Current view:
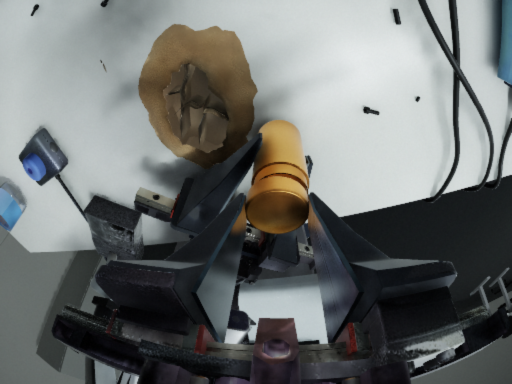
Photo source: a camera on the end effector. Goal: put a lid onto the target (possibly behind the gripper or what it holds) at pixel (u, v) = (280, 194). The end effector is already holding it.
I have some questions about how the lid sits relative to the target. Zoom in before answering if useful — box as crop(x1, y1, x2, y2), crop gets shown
crop(230, 140, 340, 250)
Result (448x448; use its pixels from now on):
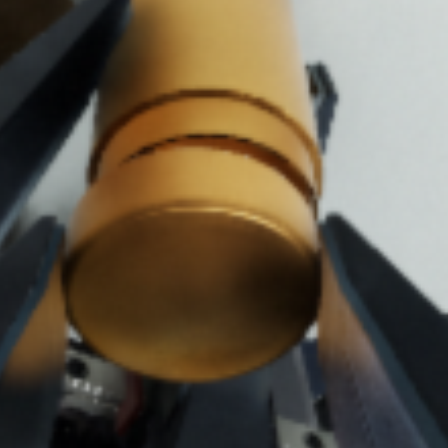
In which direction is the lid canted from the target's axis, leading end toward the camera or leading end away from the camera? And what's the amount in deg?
away, 2°
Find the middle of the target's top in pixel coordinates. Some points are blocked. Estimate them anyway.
(206, 222)
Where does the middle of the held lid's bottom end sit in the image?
(191, 247)
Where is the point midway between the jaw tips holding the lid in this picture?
(191, 244)
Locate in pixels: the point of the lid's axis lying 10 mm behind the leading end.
(192, 301)
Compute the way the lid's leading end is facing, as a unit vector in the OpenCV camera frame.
[0.06, -0.65, 0.75]
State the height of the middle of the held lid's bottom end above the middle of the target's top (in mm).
3.1 mm
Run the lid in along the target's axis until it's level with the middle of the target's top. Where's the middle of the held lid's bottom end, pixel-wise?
(191, 231)
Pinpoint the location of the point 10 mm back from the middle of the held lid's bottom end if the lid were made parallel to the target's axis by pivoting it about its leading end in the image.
(191, 303)
